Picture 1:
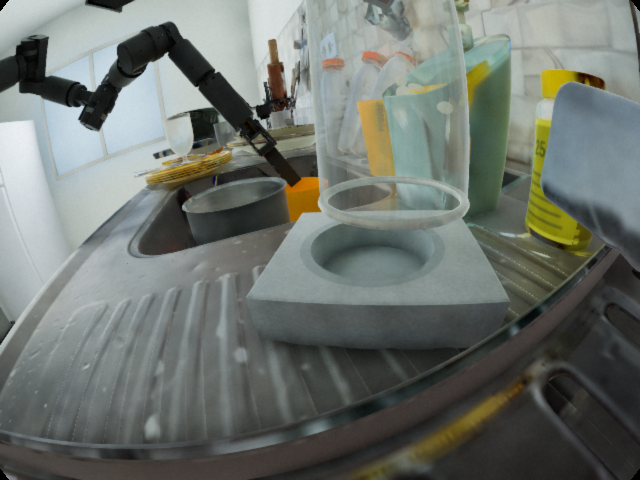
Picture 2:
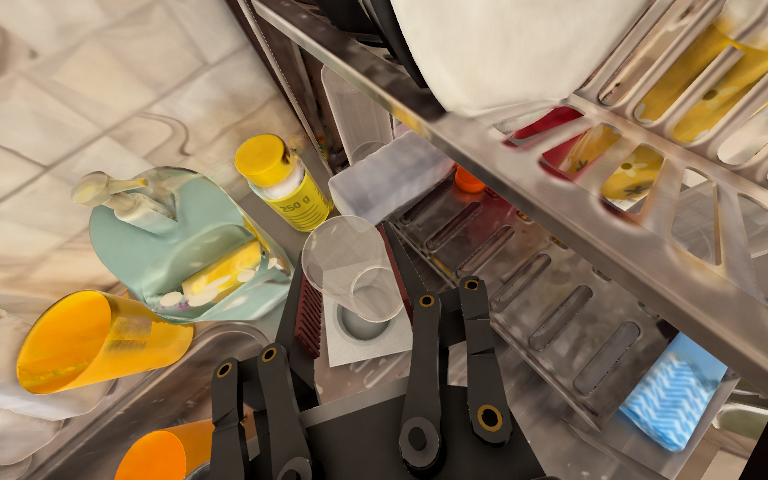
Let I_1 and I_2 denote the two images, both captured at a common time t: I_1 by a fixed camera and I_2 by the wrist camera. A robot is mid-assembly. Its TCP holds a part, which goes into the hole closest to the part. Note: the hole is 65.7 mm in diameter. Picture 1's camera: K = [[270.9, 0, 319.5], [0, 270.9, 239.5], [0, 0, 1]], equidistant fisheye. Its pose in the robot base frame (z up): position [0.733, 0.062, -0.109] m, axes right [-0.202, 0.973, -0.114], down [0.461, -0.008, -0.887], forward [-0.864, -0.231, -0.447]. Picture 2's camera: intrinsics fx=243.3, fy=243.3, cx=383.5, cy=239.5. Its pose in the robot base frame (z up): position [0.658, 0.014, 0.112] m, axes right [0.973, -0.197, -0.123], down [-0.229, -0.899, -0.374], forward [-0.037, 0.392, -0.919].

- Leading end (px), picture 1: (393, 201)
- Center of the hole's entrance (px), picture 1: (372, 243)
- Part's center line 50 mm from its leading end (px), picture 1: (388, 73)
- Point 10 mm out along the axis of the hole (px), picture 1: (371, 225)
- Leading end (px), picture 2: (377, 292)
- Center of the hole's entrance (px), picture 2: (364, 310)
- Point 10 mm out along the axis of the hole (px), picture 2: (362, 309)
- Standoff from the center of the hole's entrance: 31.3 mm
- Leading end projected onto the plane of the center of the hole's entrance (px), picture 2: (381, 297)
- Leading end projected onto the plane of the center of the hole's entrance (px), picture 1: (393, 266)
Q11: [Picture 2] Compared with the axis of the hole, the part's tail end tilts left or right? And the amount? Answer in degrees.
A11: Left, 1°
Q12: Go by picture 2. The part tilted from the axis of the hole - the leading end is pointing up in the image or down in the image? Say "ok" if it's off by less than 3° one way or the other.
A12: ok
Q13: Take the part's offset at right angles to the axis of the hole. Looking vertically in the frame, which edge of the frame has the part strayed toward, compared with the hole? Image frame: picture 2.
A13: The top edge
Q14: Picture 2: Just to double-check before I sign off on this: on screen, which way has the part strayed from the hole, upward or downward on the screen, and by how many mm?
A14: Upward, 14.8 mm
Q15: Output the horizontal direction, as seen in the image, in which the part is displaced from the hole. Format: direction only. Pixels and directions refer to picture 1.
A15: right
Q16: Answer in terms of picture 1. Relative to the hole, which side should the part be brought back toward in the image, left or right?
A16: Left
